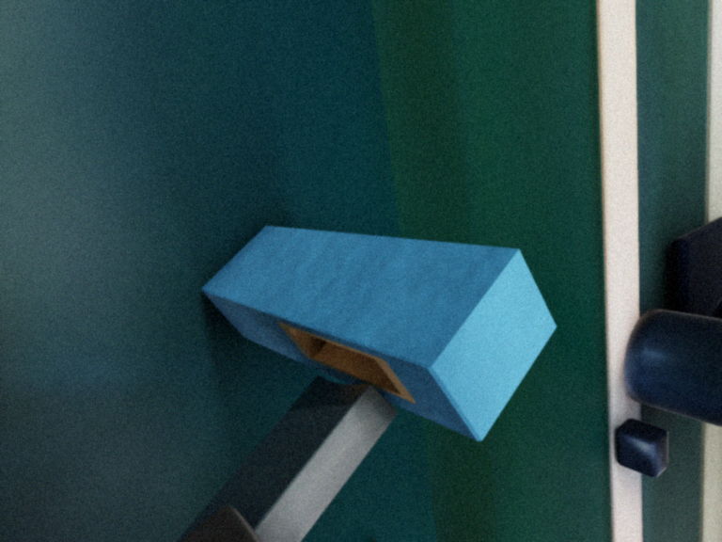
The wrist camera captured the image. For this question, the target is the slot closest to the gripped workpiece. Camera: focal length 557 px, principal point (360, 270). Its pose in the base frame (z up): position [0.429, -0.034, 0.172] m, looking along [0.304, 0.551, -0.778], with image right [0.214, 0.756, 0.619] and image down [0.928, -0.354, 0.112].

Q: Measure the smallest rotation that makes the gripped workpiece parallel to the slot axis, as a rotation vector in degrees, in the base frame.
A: [-1, 0, 0]

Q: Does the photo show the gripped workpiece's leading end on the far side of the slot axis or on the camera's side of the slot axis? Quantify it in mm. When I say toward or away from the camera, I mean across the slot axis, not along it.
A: Far side, 10.5 mm

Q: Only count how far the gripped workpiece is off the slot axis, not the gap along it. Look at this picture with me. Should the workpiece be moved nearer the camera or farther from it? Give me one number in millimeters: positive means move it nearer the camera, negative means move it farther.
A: +10.5 mm

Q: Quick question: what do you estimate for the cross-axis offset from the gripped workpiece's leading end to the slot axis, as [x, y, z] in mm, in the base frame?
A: [-11.8, -5.0, 3.2]

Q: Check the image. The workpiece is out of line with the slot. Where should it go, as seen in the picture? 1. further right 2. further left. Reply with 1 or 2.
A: 2

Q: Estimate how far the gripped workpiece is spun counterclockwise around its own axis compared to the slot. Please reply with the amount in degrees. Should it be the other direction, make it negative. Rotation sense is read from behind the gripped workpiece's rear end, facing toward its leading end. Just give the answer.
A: 18

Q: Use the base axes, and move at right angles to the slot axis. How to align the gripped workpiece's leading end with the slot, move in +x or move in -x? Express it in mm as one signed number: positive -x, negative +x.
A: 11.8

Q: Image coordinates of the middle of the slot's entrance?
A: (339, 358)

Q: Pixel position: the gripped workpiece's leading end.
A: (355, 391)

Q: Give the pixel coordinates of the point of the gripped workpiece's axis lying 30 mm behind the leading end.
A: (274, 490)

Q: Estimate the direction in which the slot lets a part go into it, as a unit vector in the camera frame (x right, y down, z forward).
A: [0.61, -0.69, 0.39]

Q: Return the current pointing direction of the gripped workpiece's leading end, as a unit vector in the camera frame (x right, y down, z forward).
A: [0.62, -0.69, 0.37]

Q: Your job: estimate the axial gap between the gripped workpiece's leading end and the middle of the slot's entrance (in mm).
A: 1.1 mm

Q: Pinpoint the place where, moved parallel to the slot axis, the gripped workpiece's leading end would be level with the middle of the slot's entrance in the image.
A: (357, 387)

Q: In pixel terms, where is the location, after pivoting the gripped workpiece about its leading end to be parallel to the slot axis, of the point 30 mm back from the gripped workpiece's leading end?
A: (275, 491)

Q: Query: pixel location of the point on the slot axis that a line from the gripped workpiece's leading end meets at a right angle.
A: (336, 361)
